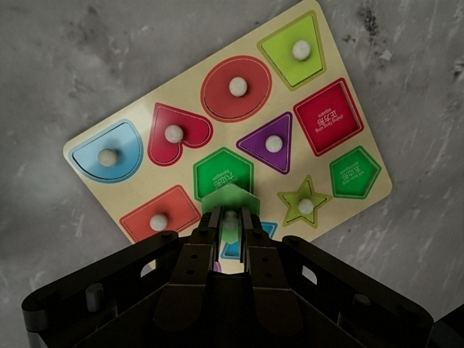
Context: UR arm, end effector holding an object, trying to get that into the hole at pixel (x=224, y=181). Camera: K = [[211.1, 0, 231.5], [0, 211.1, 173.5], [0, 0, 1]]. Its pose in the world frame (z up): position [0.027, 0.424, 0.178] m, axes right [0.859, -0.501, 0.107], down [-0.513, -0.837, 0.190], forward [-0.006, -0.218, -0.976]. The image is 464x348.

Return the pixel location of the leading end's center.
(230, 213)
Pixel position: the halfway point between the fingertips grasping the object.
(230, 223)
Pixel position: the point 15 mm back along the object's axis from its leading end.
(230, 222)
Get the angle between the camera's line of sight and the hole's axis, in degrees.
14°
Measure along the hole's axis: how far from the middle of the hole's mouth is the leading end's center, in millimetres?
Hard to tell from nearly end-on: roughly 3 to 22 mm. A side view would settle it.
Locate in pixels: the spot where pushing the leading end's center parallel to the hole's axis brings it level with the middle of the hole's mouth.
(228, 205)
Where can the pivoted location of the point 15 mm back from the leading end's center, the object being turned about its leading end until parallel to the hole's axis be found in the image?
(233, 221)
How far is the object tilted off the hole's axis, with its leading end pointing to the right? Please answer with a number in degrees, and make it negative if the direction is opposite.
7
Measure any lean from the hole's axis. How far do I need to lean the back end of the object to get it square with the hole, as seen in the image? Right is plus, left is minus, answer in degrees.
7°
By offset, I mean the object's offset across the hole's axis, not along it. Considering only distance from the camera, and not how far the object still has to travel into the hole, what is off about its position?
It is too far from the camera
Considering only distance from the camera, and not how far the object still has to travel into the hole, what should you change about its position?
Move it closer to the camera
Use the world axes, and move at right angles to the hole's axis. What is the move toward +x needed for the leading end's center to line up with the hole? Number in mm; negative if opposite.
7.6
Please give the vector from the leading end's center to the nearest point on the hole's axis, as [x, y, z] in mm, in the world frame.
[7.6, 20.5, 0.0]
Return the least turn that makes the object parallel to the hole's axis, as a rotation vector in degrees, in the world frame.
[0, 8, 0]
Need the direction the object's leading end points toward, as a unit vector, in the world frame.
[0.14, 0.00, -0.99]
